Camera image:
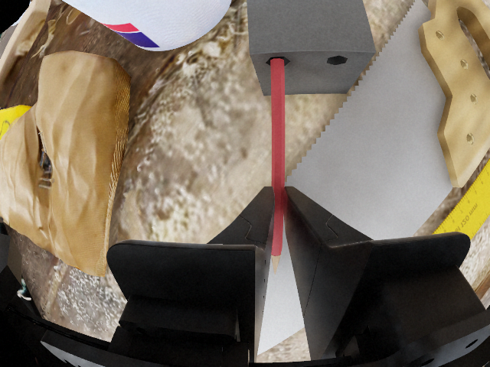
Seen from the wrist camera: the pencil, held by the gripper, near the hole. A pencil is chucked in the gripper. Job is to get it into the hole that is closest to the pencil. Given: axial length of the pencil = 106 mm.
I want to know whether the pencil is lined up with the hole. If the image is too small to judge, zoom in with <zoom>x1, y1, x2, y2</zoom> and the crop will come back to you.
<zoom>220, 30, 320, 130</zoom>
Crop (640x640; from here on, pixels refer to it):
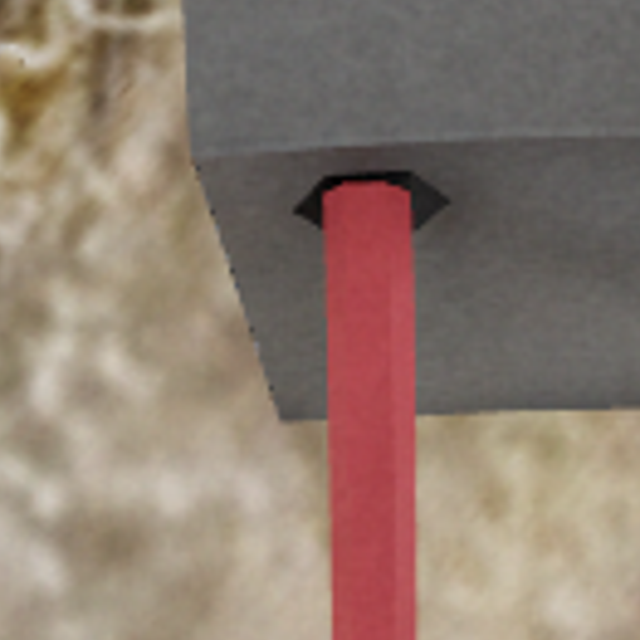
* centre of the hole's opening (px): (371, 205)
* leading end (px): (367, 193)
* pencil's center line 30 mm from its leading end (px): (373, 614)
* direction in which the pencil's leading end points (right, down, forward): [-0.01, -0.97, -0.23]
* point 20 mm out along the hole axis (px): (390, 465)
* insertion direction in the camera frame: [-0.04, -1.00, -0.04]
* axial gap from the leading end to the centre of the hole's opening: 0.6 mm
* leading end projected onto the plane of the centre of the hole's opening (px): (366, 185)

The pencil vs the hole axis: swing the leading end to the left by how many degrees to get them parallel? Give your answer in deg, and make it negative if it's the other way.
3

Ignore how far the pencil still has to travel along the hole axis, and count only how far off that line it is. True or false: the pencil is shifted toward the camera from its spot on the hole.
True

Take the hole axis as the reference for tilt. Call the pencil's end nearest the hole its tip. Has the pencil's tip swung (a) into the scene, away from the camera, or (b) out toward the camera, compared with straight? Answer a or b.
b

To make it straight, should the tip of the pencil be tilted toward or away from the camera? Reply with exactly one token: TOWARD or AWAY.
AWAY
